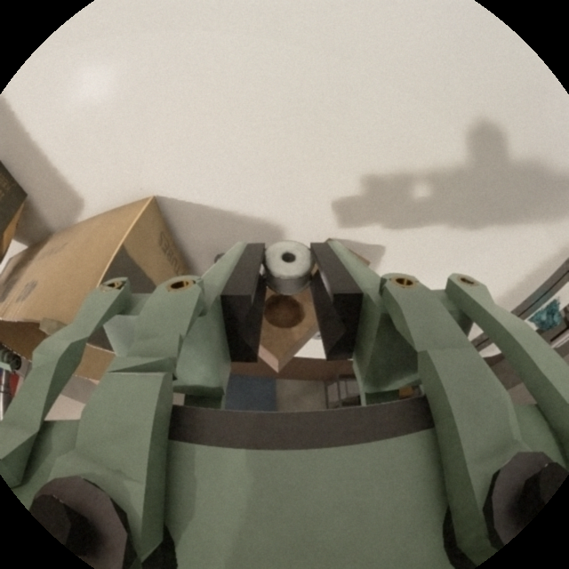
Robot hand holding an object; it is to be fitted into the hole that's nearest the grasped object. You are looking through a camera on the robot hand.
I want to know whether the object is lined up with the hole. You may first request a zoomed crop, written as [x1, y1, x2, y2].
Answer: [230, 230, 360, 360]
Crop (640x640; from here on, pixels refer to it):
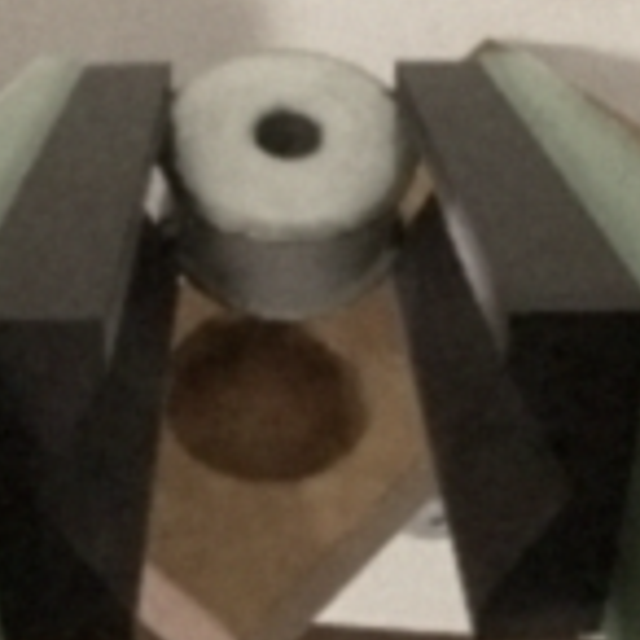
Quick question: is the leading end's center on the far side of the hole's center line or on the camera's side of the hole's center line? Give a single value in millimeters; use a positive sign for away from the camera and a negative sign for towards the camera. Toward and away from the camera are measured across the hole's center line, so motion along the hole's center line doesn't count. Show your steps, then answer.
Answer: Leading end at (281, 223), hole at (267, 389)
Gap along the axis ≈ 31.6 mm
Pushed straight in, it lands at (269, 411)
Its miss has a component of 21.5 px towards the camera
Scale that way ≈ 7.52 px/mm
Offset = 21.5 / 7.52 = 2.9 mm
=> -2.9
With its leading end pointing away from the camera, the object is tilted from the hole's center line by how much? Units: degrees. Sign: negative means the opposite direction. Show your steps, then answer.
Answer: Leading end at (281, 223)
10 mm back along its center line: (286, 146)
If it were straight, that would be at (286, 144)
The difference has a component of 2.1 px towards the camera
At about 8.49 px/mm, that's 2.1 / 8.49 = 0.2 mm
Its rear end leans asin(0.2 / 10) = 1° that way, so its leading end points away from the camera
=> 1
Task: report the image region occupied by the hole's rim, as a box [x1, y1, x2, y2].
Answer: [160, 304, 373, 483]
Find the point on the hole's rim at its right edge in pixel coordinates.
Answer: (374, 396)
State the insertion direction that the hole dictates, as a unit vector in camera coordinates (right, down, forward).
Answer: [-0.03, 0.63, 0.78]
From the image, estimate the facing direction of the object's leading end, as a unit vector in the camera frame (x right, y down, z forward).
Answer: [-0.03, 0.61, 0.79]
